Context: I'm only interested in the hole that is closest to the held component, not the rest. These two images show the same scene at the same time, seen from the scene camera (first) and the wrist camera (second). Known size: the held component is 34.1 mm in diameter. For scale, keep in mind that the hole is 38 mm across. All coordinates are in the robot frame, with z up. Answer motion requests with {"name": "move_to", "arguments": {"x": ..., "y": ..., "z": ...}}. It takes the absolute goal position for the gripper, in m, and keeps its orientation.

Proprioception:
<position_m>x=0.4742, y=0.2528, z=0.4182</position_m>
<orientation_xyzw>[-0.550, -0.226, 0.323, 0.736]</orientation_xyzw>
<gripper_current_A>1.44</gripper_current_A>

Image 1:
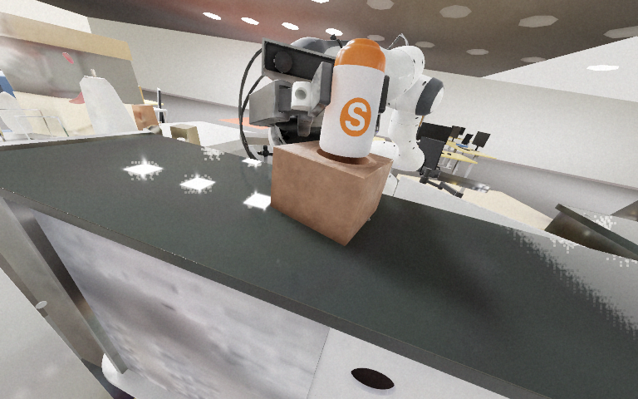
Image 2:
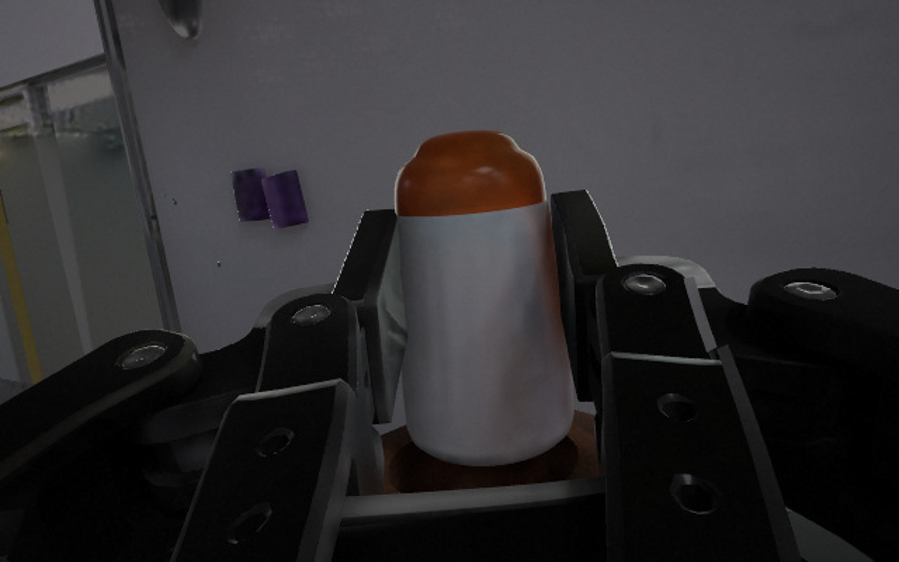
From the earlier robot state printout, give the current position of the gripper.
x=0.4742, y=0.2528, z=0.4182
